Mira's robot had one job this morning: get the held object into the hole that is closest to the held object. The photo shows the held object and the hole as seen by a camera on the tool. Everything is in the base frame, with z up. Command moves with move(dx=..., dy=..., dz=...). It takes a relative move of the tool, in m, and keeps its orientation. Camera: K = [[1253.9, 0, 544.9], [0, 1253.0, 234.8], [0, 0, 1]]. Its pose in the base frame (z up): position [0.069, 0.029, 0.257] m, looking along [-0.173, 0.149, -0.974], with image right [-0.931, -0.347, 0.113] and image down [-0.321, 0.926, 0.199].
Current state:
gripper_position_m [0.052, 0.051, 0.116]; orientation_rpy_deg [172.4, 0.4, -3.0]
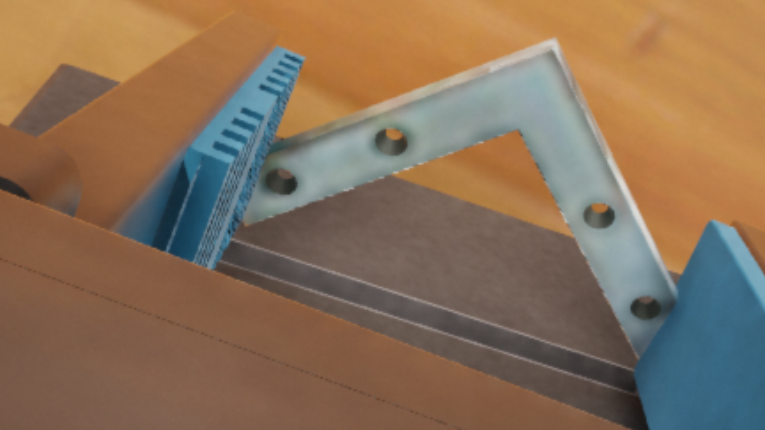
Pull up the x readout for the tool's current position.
0.052 m

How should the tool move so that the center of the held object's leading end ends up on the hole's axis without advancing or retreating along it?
move(dx=0.000, dy=0.000, dz=0.000)
